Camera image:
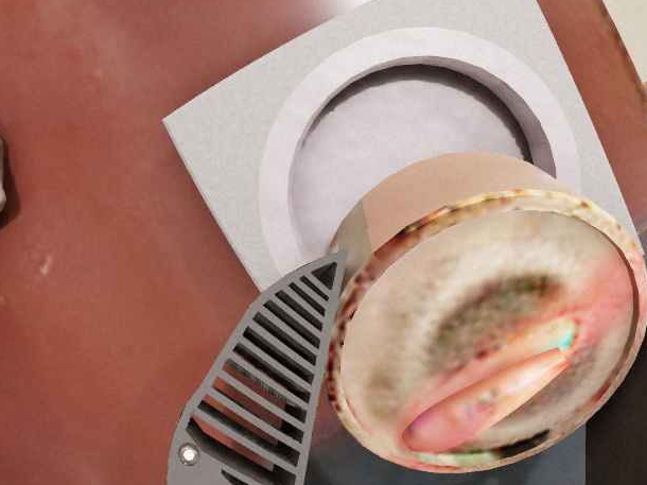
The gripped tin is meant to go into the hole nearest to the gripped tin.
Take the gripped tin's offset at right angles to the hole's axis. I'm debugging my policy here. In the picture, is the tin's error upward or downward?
Downward
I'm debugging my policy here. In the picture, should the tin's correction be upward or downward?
Upward
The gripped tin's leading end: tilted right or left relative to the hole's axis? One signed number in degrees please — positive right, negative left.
-3
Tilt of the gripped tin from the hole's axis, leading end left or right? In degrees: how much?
left, 3°
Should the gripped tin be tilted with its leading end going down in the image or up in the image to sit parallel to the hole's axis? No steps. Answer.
down
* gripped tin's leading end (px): (462,287)
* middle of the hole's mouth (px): (428,196)
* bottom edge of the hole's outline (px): (432,327)
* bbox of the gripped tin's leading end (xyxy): [320, 151, 586, 393]
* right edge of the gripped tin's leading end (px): (585,272)
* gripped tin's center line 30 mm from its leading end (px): (498,352)
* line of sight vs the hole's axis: 12°
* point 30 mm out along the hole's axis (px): (450,214)
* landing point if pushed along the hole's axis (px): (454,277)
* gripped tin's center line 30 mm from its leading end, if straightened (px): (493,328)
